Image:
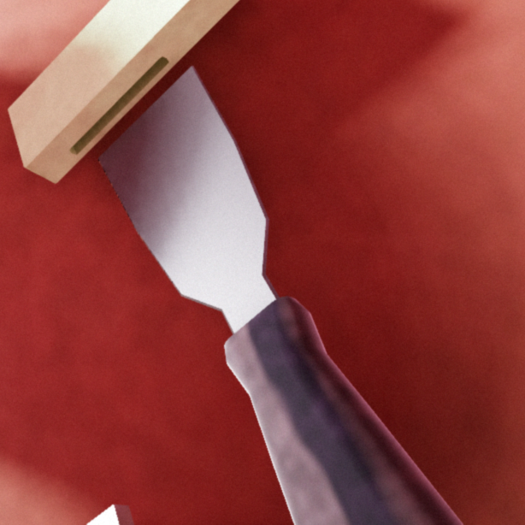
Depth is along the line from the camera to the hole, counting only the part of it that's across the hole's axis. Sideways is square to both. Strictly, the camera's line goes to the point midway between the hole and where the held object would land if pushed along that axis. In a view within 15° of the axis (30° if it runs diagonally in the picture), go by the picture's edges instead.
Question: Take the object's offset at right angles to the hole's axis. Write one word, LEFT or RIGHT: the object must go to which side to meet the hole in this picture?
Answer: LEFT

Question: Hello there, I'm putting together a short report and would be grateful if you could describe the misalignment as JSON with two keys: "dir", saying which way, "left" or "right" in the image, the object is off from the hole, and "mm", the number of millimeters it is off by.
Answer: {"dir": "right", "mm": 7.5}

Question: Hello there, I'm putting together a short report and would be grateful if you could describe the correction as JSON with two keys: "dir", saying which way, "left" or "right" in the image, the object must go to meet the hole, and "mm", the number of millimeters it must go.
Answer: {"dir": "left", "mm": 7.5}

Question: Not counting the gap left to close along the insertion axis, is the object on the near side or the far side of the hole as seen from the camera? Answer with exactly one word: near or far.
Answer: near

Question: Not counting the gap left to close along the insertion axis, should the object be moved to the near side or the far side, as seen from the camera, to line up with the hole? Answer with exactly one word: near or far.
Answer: far

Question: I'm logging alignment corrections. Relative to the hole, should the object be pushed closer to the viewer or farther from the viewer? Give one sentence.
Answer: It should be pushed farther from the viewer.
